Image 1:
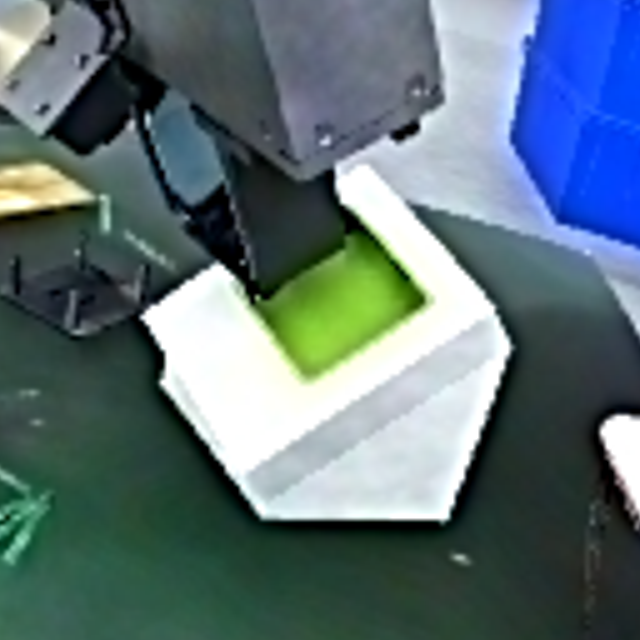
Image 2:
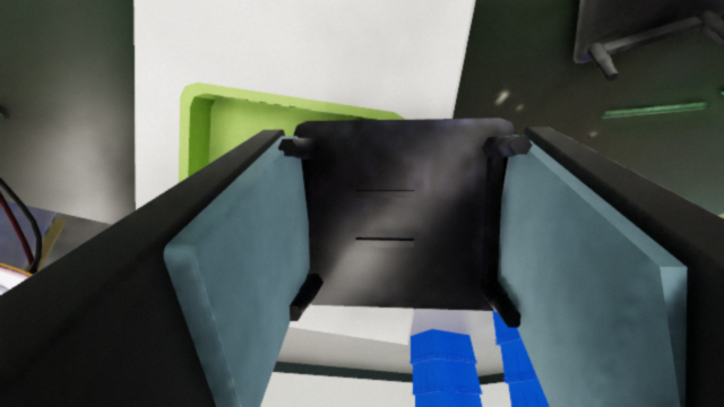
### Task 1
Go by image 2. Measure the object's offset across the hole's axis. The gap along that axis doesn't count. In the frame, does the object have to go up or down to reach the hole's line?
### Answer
It has to go up in the frame.
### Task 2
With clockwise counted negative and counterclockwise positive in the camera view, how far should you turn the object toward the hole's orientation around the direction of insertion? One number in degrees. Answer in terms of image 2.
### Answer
-9.1°
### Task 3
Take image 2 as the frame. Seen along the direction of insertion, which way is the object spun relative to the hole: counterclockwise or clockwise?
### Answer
It's spun counterclockwise.
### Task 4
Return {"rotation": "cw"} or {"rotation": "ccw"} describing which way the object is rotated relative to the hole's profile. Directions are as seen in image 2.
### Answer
{"rotation": "ccw"}
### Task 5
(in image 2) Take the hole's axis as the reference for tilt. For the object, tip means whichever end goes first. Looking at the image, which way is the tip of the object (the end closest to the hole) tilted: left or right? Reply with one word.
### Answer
right
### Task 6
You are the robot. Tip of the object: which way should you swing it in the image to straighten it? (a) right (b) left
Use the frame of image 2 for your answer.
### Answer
b
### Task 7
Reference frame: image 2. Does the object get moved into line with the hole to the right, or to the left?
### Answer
left
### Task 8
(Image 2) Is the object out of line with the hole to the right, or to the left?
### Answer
right
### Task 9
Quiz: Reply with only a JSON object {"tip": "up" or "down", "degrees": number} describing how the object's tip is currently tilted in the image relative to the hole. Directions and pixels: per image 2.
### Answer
{"tip": "down", "degrees": 4.8}
